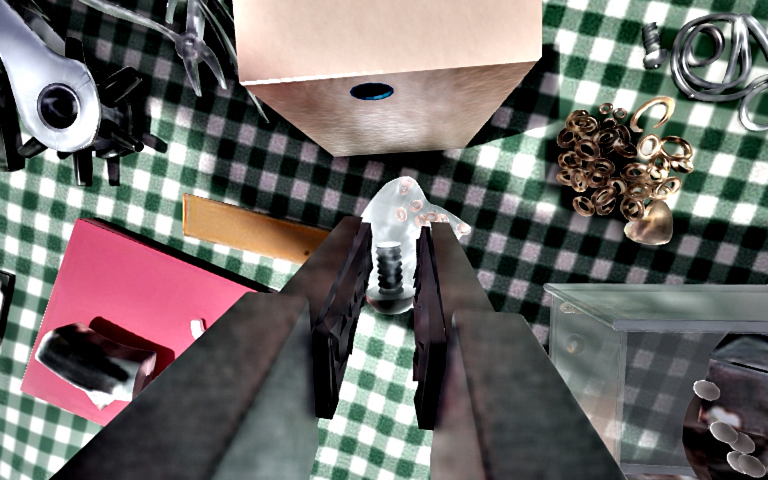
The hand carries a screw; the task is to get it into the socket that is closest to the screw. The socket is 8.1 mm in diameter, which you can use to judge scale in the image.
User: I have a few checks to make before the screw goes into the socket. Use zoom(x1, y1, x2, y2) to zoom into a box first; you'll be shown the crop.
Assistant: zoom(180, 0, 500, 320)
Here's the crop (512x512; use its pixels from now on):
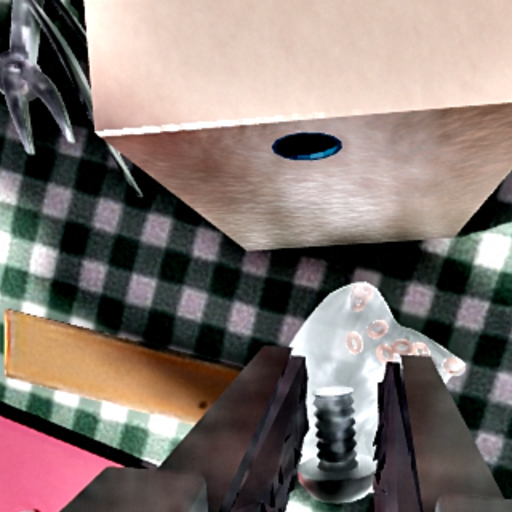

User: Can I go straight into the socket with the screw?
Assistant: No. Swing the screw's rear end 6° closer to the camera, pivoting on its leading end. Shift the screw 0.20 cm left and 0.36 cm closer to the camera. Then push it straight in.

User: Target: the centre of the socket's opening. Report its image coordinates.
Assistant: (307, 147)

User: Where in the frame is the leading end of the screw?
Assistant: (332, 390)

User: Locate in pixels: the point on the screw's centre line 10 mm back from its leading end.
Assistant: (337, 456)

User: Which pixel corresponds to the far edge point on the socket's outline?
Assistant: (308, 159)

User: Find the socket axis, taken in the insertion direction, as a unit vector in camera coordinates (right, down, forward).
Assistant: [-0.04, -1.00, -0.08]

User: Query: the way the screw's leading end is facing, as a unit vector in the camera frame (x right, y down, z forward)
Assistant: [-0.07, -0.98, -0.19]

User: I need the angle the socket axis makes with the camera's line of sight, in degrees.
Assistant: 69

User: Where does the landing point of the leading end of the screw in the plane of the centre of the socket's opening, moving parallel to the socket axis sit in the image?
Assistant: (322, 157)

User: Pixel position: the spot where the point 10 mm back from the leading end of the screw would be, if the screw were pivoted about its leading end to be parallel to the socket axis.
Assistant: (335, 459)
